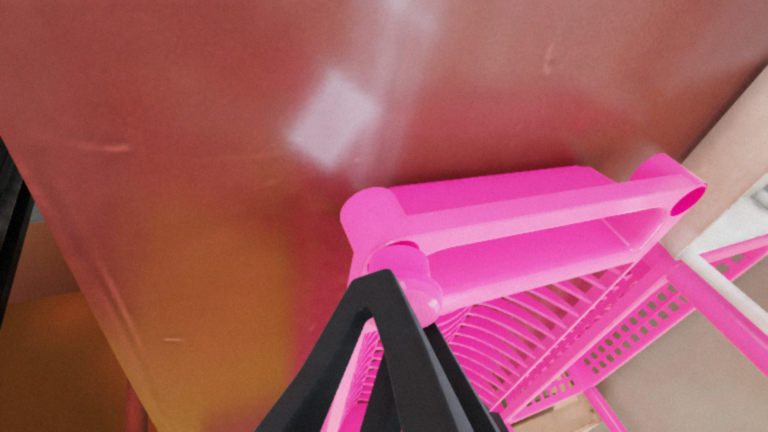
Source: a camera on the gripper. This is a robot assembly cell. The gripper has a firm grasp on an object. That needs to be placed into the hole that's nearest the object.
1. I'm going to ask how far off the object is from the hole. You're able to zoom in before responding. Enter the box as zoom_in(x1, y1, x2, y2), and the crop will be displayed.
zoom_in(300, 150, 470, 320)
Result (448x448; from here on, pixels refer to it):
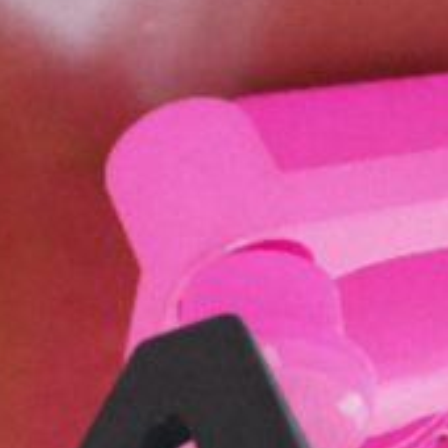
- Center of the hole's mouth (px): (246,290)
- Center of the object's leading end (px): (260,301)
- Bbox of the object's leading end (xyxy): [182, 250, 339, 348]
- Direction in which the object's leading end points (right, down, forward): [0.01, -0.70, 0.71]
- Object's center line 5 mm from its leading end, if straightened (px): (274,329)
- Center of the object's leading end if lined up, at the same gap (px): (277,351)
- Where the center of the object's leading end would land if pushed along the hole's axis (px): (227,238)
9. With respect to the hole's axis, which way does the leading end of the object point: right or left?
Right
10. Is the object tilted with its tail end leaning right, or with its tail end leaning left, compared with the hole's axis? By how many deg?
20° left
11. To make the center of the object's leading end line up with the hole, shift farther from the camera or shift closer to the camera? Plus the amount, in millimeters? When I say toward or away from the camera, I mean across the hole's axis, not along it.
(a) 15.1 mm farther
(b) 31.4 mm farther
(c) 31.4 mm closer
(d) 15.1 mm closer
a
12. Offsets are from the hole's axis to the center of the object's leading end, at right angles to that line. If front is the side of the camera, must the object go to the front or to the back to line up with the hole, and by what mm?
To the back, 15.1 mm.
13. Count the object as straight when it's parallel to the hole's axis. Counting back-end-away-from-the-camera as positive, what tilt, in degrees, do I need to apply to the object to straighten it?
10 degrees
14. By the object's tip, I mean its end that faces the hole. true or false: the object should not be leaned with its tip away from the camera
true
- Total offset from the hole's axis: 15.2 mm
